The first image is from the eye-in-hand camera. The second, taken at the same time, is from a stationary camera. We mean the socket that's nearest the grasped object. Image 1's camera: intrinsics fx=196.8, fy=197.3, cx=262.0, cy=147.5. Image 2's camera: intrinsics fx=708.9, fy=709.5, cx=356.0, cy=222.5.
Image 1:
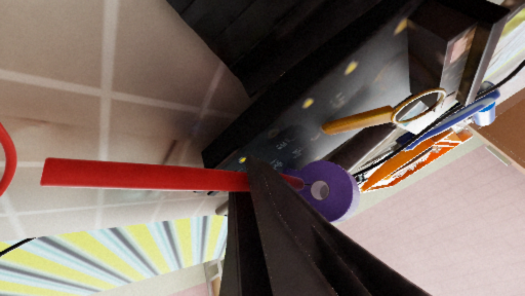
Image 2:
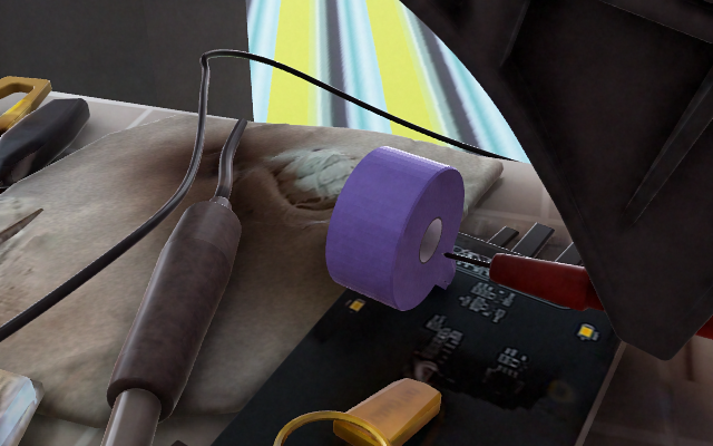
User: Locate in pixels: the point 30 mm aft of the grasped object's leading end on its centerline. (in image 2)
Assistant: [561, 284]
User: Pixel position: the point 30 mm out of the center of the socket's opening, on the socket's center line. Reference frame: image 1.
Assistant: [297, 183]
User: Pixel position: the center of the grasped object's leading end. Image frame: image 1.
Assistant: [310, 184]
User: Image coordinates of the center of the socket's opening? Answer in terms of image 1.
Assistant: [319, 190]
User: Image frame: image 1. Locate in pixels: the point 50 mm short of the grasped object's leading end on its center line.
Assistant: [255, 181]
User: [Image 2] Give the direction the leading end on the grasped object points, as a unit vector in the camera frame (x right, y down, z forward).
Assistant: [-0.90, -0.22, 0.37]
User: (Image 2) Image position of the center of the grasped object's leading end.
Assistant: [441, 253]
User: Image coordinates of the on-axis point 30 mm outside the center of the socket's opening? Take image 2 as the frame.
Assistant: [547, 284]
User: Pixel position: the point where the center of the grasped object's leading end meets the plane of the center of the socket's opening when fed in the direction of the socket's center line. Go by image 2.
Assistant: [434, 251]
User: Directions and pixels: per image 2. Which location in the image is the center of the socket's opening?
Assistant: [431, 240]
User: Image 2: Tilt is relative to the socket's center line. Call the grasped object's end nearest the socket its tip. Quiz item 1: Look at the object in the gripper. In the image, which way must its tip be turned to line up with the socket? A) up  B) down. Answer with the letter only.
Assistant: A
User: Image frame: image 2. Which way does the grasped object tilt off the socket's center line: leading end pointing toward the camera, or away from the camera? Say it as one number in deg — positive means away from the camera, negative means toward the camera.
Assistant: -4
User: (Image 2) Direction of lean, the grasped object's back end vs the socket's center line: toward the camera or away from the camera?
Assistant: Away
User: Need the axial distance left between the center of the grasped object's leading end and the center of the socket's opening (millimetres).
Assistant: 1.9 mm
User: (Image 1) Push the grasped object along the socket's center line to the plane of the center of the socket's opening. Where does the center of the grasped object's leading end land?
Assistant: [312, 185]
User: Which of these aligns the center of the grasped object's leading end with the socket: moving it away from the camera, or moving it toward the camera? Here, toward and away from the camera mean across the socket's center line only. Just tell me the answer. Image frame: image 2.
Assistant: Toward
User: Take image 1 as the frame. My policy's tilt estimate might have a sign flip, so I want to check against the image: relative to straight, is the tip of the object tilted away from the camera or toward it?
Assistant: The tip is tilted toward the camera.
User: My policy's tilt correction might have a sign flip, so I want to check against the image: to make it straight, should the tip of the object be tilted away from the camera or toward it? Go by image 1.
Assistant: The tip should be tilted away from the camera.
